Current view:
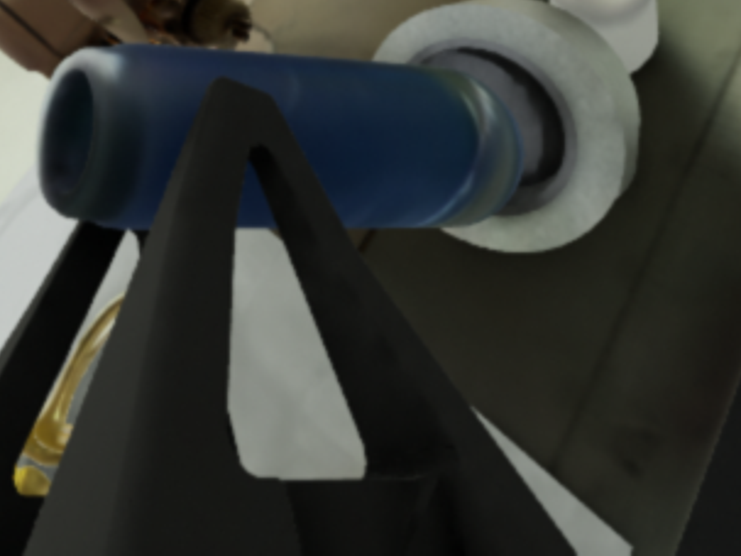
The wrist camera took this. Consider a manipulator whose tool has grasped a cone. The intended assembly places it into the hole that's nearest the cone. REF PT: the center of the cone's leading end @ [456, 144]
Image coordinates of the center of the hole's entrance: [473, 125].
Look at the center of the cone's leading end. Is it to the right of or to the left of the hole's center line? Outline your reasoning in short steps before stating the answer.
Leading end at [456, 144], hole at [473, 125]
Gap along the axis ≈ 7.3 mm
Pushed straight in, it lands at [463, 138]
Its miss has a component of 10.5 px to the left
Scale that way ≈ 2.94 px/mm
Offset = 10.5 / 2.94 = 3.6 mm
Final answer: left

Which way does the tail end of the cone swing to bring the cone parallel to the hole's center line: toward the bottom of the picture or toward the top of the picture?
down

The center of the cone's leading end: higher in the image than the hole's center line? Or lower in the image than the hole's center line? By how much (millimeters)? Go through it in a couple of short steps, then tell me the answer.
Leading end at [456, 144], hole at [473, 125]
Gap along the axis ≈ 7.3 mm
Pushed straight in, it lands at [463, 138]
Its miss has a component of 15.3 px toward the bottom of the picture
Scale that way ≈ 2.7 px/mm
Offset = 15.3 / 2.7 = 5.7 mm
Final answer: 5.7 mm lower

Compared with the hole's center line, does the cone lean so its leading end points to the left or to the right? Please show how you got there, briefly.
Leading end at [456, 144]
50 mm back along its center line: [371, 140]
If it were straight, that would be at [394, 191]
The difference has a component of 28.5 px to the left
At about 3.31 px/mm, that's 28.5 / 3.31 = 8.6 mm
Its tail end leans asin(8.6 / 50) = 10° that way, so its leading end points to the right
Final answer: right
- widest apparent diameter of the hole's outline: 179 px
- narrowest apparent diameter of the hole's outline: 144 px
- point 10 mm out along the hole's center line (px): [464, 132]
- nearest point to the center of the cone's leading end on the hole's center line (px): [466, 130]
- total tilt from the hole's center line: 17°
